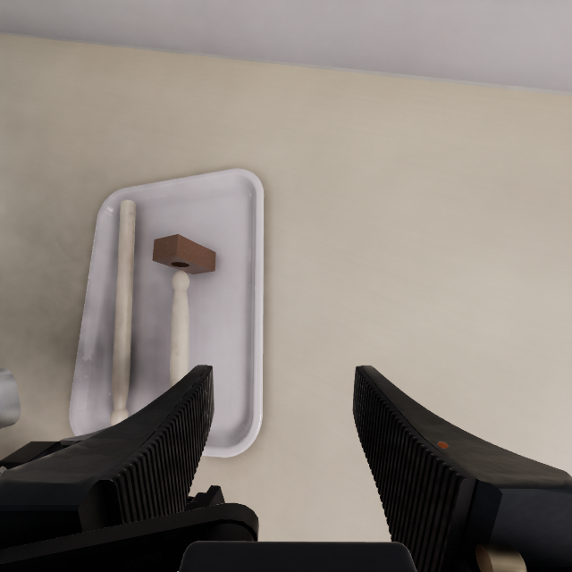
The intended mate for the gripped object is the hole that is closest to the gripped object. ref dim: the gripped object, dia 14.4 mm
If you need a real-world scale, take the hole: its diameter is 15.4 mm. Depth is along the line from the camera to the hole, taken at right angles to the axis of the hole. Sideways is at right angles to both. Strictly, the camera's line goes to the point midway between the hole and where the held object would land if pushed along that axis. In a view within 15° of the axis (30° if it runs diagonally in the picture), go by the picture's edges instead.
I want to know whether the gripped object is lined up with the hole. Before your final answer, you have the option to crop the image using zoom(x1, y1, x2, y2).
zoom(120, 250, 220, 350)
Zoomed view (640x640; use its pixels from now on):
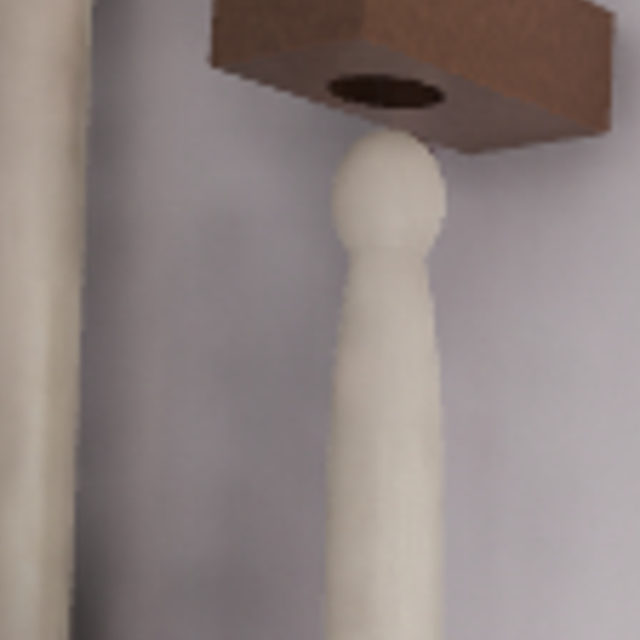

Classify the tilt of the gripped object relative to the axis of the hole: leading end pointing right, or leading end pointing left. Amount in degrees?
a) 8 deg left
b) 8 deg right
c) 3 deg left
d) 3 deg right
c

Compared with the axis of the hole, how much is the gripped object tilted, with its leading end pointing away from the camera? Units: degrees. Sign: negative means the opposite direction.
3

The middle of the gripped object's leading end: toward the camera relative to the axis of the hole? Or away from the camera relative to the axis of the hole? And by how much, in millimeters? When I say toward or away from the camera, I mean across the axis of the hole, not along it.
Can't tell exactly from this view: somewhere between 11 mm toward and 1 mm away. I'd look again from closer, or from another side.

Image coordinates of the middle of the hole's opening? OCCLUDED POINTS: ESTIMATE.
(386, 92)

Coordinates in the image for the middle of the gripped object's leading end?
(389, 131)

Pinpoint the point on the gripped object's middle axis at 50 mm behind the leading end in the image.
(385, 499)

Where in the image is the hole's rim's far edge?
(385, 107)

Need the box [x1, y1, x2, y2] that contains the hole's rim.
[326, 75, 444, 108]

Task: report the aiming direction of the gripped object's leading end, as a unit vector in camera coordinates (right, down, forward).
[-0.08, -0.96, 0.25]

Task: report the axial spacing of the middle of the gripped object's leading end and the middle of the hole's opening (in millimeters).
7 mm

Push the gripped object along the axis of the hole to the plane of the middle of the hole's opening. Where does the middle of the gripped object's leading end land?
(392, 84)
